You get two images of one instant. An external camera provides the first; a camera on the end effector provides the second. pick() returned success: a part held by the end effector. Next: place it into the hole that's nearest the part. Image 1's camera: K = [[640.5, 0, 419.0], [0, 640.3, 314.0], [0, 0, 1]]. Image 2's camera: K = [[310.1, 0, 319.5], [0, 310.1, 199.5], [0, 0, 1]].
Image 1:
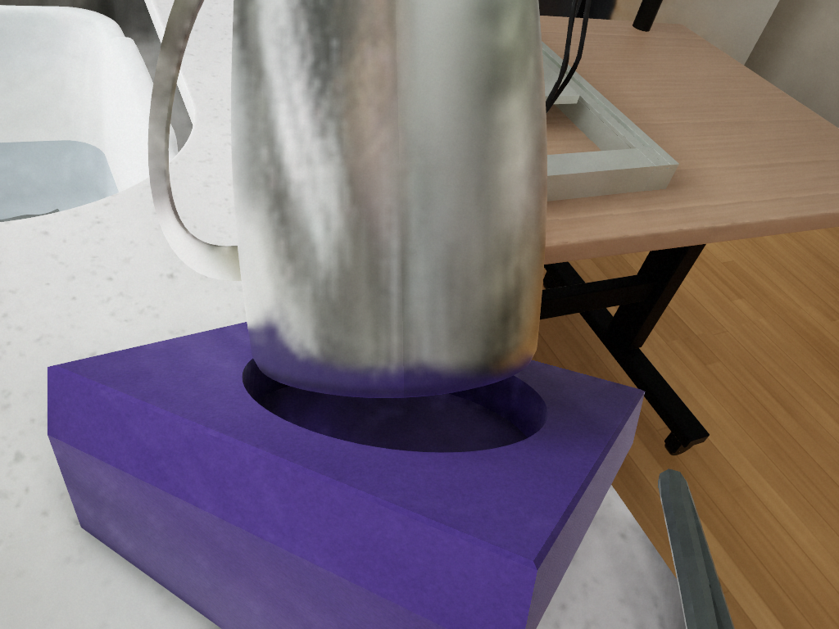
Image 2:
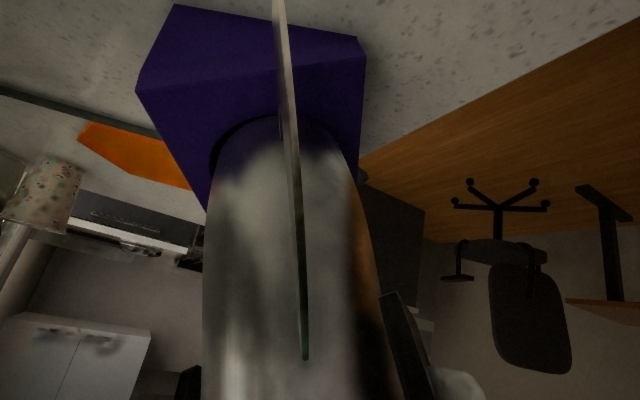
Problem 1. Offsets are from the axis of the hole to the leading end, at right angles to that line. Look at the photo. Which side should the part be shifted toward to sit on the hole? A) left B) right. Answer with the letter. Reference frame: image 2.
A

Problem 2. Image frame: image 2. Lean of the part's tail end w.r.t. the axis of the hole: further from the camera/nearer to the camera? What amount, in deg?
8° nearer

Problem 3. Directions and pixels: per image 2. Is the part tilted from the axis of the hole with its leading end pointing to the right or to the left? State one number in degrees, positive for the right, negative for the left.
3

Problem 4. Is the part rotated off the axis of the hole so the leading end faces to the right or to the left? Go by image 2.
right

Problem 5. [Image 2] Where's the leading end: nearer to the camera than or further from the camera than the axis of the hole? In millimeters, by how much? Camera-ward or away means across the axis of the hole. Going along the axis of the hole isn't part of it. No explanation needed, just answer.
4.1 mm nearer

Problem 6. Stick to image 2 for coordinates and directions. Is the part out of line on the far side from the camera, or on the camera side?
On the camera side, 4.1 mm.
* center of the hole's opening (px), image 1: (397, 383)
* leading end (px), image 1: (395, 354)
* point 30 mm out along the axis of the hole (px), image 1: (411, 279)
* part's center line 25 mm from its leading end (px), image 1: (393, 268)
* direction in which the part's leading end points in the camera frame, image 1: [0.01, 0.97, 0.22]
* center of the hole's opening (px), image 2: (275, 167)
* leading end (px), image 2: (282, 168)
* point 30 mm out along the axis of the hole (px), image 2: (281, 202)
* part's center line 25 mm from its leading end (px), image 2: (284, 195)
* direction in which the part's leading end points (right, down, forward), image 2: [-0.14, -0.69, 0.71]
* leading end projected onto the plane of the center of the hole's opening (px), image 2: (280, 162)
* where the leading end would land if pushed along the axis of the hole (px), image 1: (392, 375)
